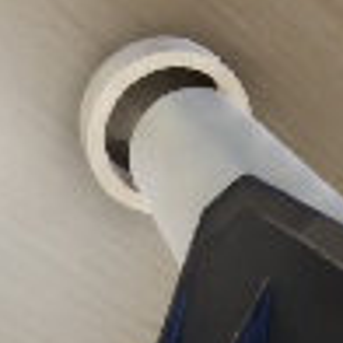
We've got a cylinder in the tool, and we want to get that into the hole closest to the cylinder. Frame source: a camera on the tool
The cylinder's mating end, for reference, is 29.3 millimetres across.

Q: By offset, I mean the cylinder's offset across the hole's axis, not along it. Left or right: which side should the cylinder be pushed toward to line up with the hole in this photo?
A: left
